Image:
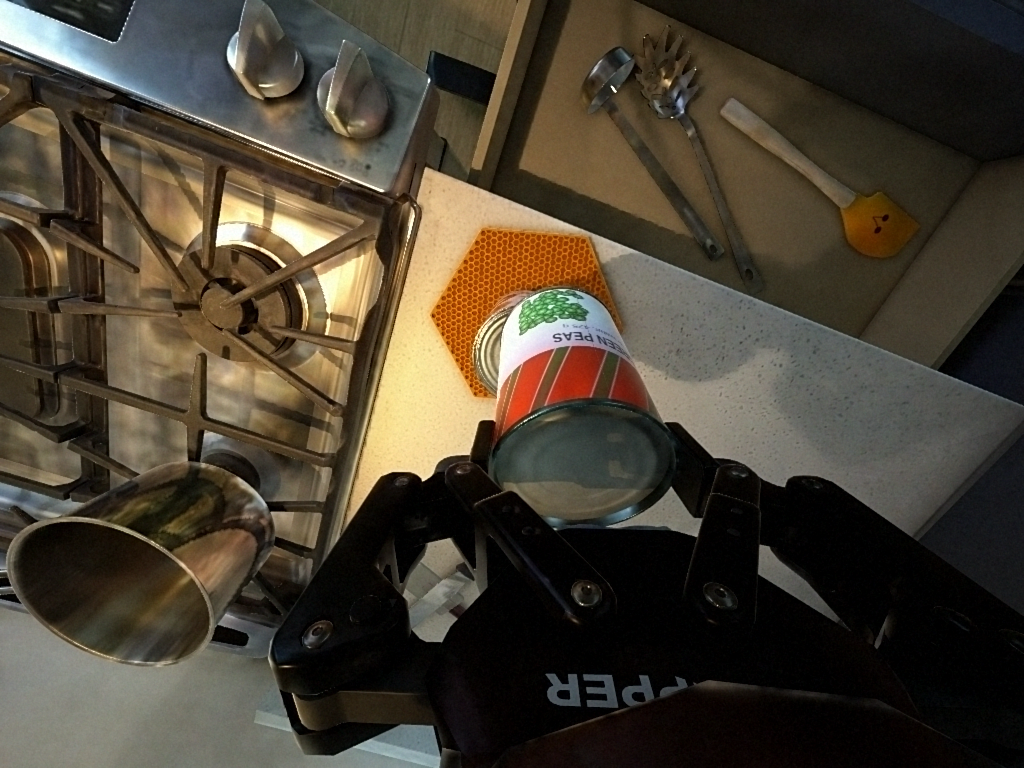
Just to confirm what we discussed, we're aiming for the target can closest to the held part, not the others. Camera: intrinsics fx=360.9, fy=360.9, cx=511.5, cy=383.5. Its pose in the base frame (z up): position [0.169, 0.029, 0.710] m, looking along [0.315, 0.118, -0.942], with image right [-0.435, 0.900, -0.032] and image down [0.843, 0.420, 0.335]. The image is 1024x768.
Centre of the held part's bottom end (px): (557, 341)
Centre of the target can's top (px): (524, 357)
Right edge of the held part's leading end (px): (615, 341)
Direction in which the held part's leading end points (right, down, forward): [0.01, -0.58, 0.82]
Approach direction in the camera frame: [0.03, -0.34, 0.94]

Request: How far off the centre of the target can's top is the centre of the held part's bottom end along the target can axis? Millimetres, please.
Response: Can't tell exactly from this far: probably 8 to 34 mm. A closer look would help.
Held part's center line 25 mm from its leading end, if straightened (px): (561, 350)
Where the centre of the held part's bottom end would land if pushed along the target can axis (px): (555, 337)

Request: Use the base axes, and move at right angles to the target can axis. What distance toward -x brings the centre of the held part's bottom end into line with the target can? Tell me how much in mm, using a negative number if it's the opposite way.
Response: -22.9

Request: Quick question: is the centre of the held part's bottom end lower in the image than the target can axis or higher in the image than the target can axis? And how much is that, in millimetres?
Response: 15.0 mm higher

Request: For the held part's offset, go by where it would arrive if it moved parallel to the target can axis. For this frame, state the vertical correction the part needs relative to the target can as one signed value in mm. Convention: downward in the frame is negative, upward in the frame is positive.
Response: -15.0 mm

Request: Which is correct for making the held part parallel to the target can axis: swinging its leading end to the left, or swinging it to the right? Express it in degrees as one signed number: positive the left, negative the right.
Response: -1

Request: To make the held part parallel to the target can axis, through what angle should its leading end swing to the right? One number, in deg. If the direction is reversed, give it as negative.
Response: 1

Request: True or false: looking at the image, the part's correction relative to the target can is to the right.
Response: False

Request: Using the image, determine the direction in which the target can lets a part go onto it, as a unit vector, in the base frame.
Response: [0.00, 0.00, -1.00]

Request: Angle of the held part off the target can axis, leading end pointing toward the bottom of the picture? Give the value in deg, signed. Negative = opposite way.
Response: -16

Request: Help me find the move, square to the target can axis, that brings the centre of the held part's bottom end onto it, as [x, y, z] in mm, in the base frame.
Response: [22.9, -13.1, 0.0]
